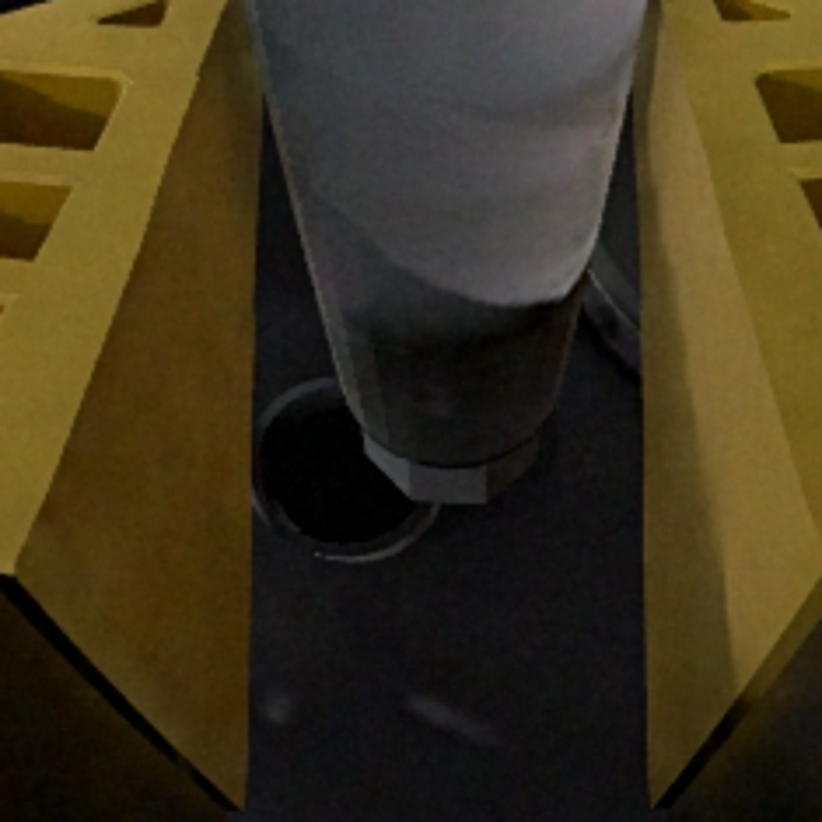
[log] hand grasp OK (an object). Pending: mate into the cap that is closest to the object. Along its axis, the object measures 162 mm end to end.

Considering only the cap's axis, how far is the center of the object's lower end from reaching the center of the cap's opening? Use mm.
Unclear from nearly end-on: about 11 to 30 mm. A look from the side would settle it.

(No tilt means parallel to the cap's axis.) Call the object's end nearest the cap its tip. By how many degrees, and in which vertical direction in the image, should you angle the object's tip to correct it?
14° up

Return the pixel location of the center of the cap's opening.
(341, 465)

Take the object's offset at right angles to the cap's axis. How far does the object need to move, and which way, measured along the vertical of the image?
2.7 mm toward the bottom

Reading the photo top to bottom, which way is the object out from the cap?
Toward the top

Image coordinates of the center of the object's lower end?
(453, 429)

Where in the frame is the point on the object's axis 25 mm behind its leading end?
(451, 343)

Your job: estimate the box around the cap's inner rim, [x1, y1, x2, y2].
[255, 389, 426, 542]

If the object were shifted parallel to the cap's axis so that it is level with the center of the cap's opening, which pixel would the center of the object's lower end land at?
(455, 448)
